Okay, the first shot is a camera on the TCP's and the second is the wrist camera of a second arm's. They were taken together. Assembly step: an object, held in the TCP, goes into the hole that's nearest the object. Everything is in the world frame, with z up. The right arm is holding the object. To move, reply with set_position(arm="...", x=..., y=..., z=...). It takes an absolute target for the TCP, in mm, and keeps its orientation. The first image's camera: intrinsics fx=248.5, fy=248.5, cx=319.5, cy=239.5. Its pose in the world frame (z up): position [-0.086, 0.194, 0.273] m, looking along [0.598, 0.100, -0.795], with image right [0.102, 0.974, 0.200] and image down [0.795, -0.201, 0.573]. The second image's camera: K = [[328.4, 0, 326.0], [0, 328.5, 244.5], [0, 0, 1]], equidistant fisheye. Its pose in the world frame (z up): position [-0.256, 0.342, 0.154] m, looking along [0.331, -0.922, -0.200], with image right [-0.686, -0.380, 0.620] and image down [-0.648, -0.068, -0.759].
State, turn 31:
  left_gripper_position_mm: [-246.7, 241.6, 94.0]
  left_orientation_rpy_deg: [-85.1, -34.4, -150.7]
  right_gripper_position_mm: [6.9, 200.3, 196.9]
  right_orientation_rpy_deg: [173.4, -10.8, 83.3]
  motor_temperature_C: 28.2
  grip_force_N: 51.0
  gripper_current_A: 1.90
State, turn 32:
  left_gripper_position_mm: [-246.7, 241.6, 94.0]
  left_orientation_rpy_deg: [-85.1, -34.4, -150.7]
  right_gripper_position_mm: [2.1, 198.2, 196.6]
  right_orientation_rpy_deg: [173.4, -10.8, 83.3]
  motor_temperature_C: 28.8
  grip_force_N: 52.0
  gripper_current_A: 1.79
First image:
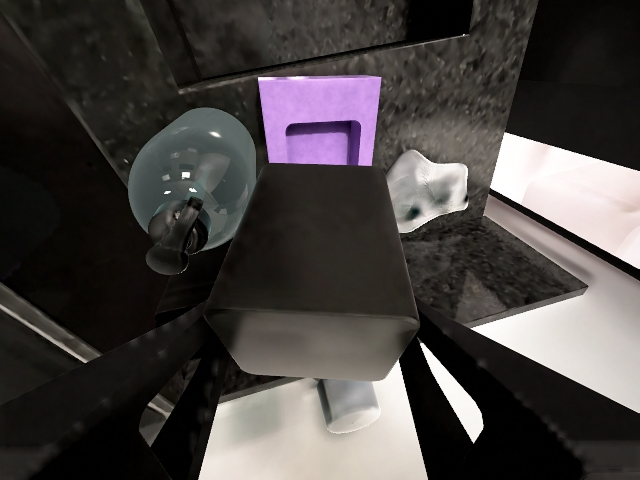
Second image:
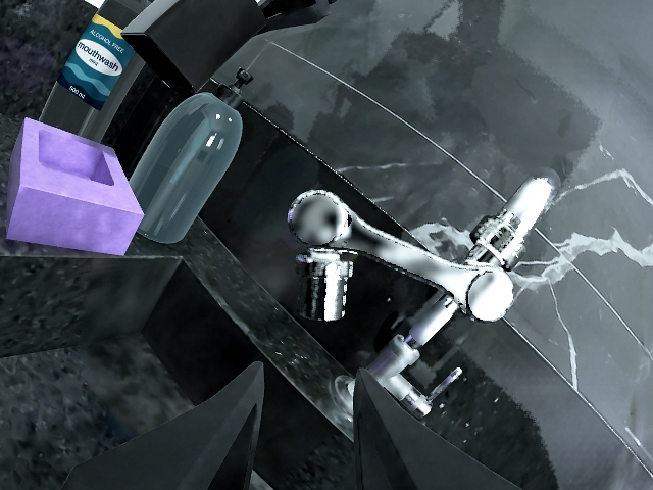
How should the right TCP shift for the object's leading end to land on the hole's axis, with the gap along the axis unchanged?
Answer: set_position(arm="right", x=4.4, y=220.6, z=196.6)

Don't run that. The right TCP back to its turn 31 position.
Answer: set_position(arm="right", x=6.9, y=200.3, z=196.9)

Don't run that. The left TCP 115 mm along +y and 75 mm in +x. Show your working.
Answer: Now at [-246.7, 241.6, 94.0]
Move by [75.0, 115.0, 0.0]
x: -246.7 + 75.0 = -171.7
y: 241.6 + 115.0 = 356.6
z: 94.0 + 0.0 = 94.0
So: set_position(arm="left", x=-171.7, y=356.6, z=94.0)
